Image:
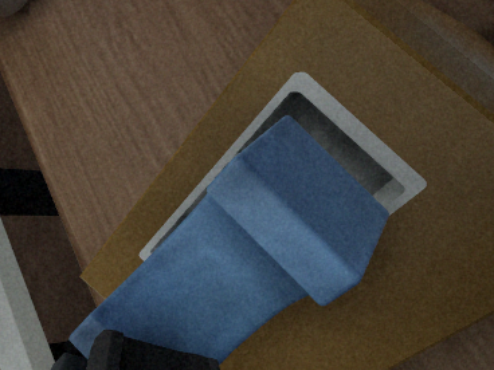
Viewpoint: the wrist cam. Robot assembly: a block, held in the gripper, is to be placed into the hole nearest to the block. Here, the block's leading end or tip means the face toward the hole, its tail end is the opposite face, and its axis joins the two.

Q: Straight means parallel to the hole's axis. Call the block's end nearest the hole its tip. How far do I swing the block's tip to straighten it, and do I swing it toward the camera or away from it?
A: 5°, toward the camera

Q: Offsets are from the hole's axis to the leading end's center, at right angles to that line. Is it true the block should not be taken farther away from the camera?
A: No

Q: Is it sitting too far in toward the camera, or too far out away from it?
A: Too far in toward the camera

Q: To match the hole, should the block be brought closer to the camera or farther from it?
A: Farther
